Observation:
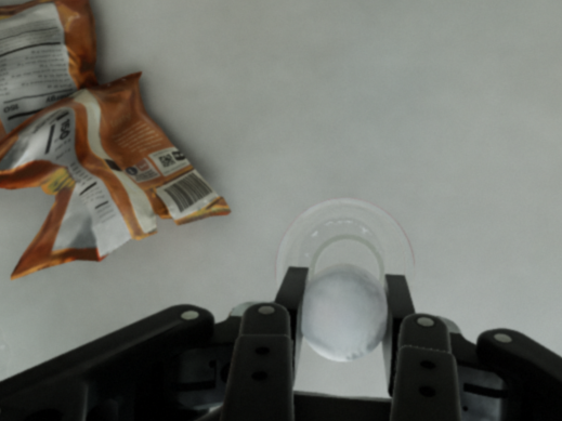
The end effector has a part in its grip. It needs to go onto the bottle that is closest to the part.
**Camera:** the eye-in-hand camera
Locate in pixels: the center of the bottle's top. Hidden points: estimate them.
(347, 273)
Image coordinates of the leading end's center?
(344, 306)
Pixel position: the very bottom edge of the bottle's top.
(347, 307)
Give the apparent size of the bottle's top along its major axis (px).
67
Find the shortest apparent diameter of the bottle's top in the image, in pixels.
64
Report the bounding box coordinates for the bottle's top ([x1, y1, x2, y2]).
[314, 240, 379, 307]
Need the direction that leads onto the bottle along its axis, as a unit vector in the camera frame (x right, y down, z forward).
[0.01, 0.23, 0.97]
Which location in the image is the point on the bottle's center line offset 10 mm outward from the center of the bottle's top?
(346, 274)
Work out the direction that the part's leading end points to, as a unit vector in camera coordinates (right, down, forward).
[0.03, 0.01, 1.00]
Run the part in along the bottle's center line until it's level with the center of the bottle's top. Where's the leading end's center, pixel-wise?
(344, 303)
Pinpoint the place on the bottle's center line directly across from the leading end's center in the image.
(346, 274)
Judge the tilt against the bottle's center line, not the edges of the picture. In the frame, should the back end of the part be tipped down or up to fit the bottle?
up
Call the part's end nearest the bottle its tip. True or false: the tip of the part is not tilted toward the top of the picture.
False
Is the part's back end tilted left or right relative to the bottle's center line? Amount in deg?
0.8 deg left
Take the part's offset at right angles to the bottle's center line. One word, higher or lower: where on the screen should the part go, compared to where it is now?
higher
